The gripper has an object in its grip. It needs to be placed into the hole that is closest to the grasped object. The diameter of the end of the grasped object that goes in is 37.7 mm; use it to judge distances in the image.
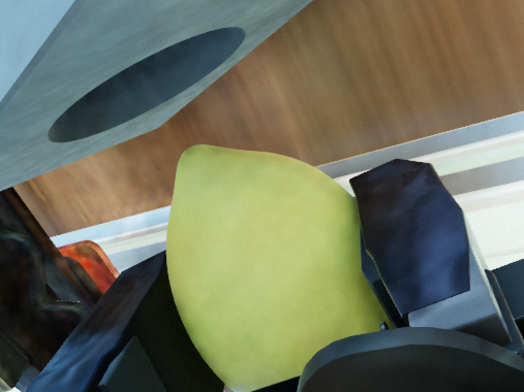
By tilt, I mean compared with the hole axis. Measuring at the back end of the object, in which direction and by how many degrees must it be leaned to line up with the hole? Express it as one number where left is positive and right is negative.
+7°
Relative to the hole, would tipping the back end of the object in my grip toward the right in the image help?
No
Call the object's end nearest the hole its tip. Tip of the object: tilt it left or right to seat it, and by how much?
Right by 7°
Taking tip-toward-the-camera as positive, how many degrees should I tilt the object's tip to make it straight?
-9 degrees
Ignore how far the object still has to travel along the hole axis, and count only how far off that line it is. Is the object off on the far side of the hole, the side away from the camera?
Yes
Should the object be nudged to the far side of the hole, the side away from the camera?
No
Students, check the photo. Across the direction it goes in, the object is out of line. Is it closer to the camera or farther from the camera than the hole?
Farther
